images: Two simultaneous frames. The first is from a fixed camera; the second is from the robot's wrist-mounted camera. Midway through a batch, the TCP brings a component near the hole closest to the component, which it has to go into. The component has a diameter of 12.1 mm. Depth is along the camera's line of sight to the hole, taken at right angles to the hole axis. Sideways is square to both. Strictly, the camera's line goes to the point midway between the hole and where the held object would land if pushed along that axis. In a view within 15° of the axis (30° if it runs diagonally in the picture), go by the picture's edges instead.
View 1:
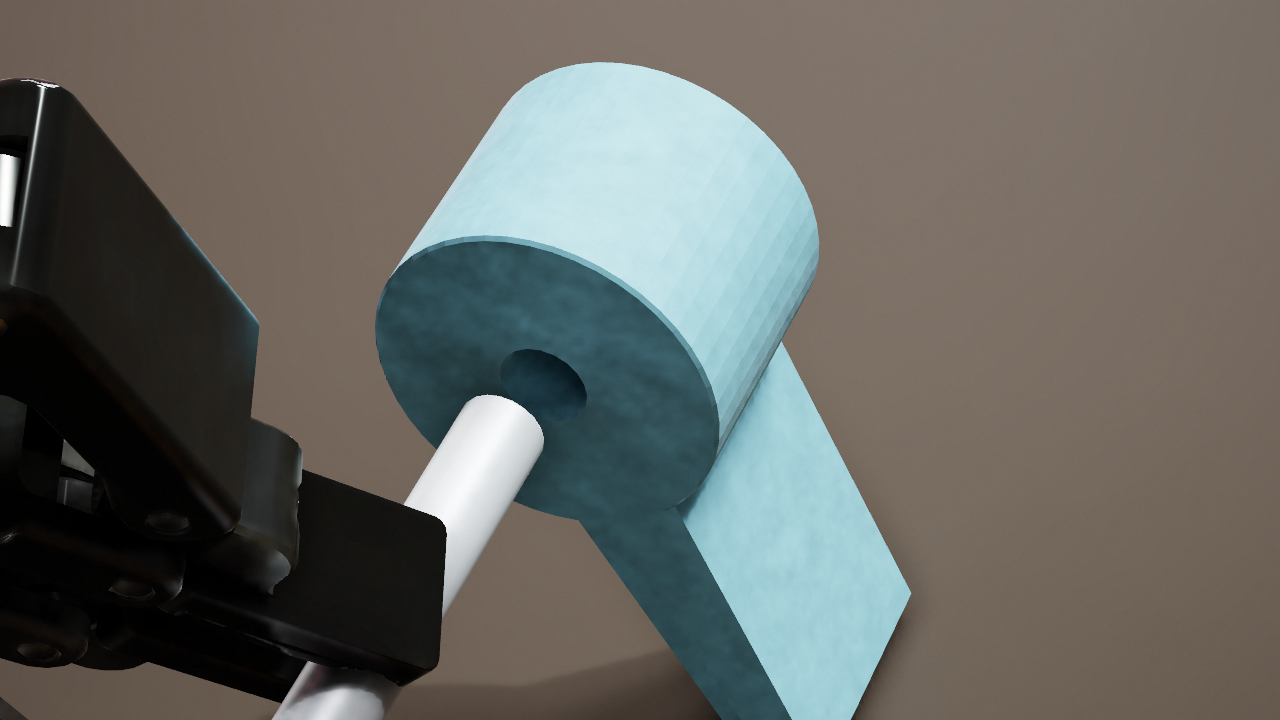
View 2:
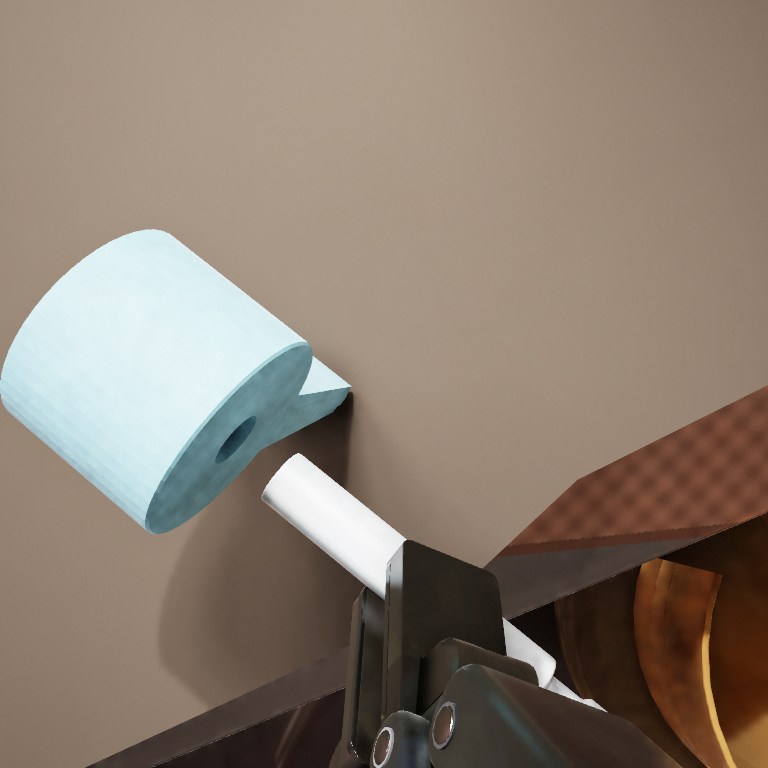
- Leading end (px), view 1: (503, 427)
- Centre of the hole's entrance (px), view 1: (543, 385)
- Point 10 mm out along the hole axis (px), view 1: (514, 432)
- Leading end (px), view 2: (280, 475)
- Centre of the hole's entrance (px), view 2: (236, 439)
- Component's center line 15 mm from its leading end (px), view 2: (336, 521)
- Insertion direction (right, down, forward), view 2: [-0.78, -0.61, 0.14]
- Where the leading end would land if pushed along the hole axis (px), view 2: (233, 437)
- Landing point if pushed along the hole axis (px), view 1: (540, 366)

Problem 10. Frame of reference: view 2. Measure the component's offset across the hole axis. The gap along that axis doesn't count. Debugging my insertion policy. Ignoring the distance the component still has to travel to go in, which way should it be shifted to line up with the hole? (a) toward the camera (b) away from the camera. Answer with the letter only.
b

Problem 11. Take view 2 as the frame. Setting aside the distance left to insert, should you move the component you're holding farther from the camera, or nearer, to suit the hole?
Farther

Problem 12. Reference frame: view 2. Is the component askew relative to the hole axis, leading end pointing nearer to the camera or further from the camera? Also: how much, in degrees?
0°

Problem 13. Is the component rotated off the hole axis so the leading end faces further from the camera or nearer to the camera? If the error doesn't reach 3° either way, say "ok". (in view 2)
ok

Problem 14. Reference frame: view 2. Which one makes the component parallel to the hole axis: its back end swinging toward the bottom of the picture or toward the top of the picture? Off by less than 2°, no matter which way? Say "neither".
neither

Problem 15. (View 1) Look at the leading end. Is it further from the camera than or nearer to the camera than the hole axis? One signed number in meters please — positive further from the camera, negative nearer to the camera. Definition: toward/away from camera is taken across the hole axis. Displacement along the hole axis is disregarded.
-0.0030
